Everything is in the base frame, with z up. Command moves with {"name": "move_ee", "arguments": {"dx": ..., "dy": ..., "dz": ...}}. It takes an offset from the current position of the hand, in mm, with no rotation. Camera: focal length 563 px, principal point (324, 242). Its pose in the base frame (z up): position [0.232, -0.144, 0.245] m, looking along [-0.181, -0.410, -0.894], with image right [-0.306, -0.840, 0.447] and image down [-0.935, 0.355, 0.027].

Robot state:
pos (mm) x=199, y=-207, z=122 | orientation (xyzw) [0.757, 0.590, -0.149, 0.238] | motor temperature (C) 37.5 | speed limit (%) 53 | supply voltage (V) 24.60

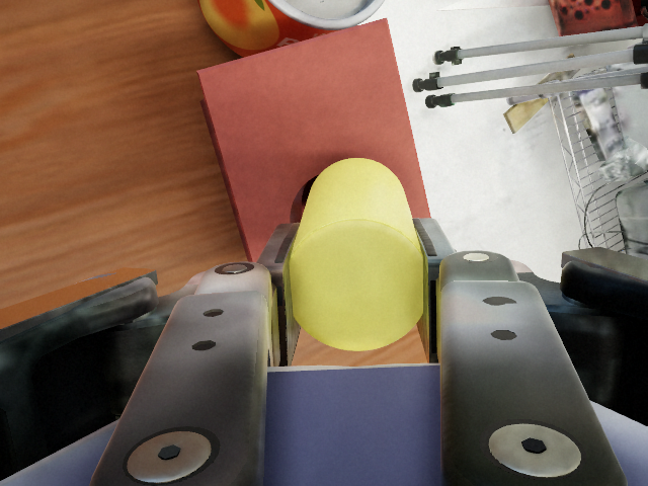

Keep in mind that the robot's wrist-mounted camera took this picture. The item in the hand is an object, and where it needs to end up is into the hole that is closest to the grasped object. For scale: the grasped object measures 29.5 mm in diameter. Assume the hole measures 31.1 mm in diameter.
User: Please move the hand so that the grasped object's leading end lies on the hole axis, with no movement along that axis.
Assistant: {"name": "move_ee", "arguments": {"dx": -3, "dy": 6, "dz": -3}}
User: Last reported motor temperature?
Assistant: 37.5 C
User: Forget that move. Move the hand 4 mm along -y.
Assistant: {"name": "move_ee", "arguments": {"dx": 0, "dy": -4, "dz": 0}}
